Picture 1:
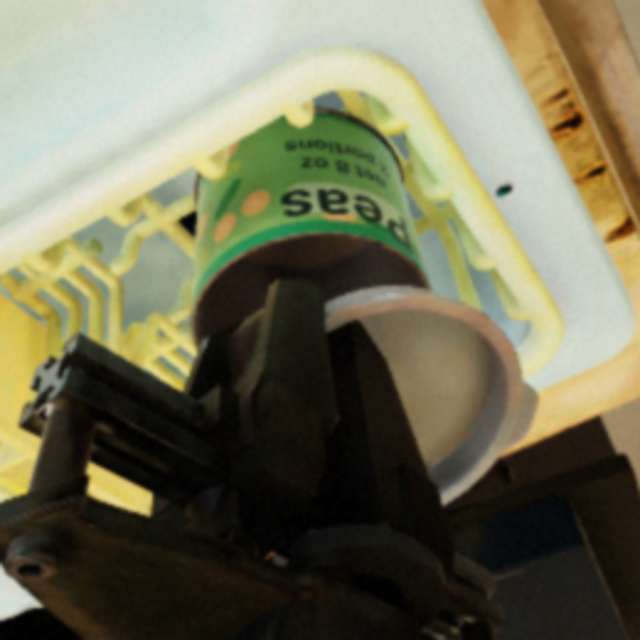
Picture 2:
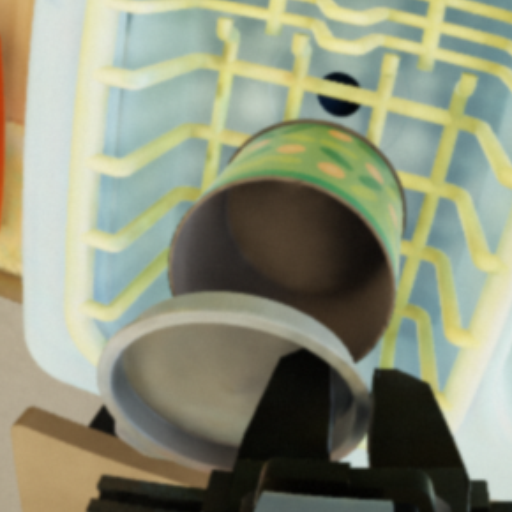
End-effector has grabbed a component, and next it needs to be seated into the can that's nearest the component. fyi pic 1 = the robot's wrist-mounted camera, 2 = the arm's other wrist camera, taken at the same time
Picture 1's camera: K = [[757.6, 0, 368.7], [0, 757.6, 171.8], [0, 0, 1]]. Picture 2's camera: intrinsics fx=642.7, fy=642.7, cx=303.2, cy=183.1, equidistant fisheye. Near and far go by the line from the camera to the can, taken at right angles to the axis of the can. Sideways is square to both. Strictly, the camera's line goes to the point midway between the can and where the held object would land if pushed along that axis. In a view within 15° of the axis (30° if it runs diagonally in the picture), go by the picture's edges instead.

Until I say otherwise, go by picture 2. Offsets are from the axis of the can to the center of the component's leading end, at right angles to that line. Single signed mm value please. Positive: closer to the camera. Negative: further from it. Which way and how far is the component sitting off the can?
-12.7
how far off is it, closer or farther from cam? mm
farther, 12.7 mm
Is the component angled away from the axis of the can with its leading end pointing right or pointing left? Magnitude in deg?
left, 10°
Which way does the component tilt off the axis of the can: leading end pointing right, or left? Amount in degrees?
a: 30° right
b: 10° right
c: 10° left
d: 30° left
c
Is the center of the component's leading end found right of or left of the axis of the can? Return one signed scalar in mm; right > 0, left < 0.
-0.2
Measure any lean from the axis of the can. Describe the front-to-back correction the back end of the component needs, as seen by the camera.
Leaning toward the camera
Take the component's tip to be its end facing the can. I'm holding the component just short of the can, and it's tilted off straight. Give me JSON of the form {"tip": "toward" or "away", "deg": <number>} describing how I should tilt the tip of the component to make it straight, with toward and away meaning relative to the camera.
{"tip": "away", "deg": 11}
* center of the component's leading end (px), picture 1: (374, 392)
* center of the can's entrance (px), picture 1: (314, 322)
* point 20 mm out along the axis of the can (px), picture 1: (321, 385)
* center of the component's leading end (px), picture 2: (237, 376)
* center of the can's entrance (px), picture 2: (278, 286)
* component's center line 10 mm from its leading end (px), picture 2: (231, 409)
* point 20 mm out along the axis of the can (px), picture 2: (261, 325)
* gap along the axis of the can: 26.6 mm
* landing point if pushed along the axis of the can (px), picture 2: (262, 321)
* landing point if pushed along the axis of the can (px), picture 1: (360, 307)
